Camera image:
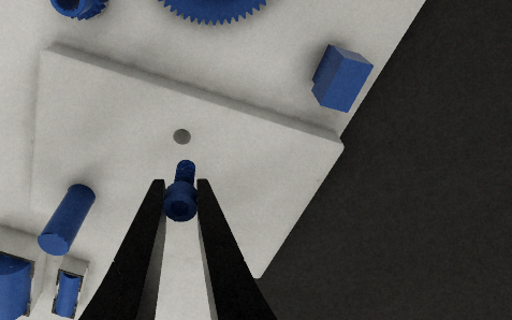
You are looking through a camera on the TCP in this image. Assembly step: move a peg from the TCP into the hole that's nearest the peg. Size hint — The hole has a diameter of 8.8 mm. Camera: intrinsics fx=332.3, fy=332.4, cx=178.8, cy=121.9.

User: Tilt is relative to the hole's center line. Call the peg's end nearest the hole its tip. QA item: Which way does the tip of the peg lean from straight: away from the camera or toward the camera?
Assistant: The tip leans 5° away from the camera.
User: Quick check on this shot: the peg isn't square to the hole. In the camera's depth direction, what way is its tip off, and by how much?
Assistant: Away from the camera, 5°
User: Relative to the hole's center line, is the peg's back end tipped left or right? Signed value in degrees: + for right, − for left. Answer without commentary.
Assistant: 1
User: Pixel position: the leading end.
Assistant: (186, 166)
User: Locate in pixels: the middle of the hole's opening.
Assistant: (182, 136)
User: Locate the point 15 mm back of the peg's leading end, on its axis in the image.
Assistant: (183, 186)
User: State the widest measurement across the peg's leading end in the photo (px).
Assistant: 19
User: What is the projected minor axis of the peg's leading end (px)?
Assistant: 16
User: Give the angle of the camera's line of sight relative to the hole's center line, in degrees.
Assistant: 31
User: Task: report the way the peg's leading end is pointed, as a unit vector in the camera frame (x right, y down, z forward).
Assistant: [0.10, -0.39, 0.92]
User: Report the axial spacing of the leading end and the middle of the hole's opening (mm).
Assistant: 24.0
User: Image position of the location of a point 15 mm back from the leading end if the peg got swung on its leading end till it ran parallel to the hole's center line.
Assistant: (182, 189)
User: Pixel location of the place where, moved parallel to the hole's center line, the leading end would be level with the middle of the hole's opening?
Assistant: (191, 138)
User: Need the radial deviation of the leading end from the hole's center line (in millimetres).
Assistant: 4.7
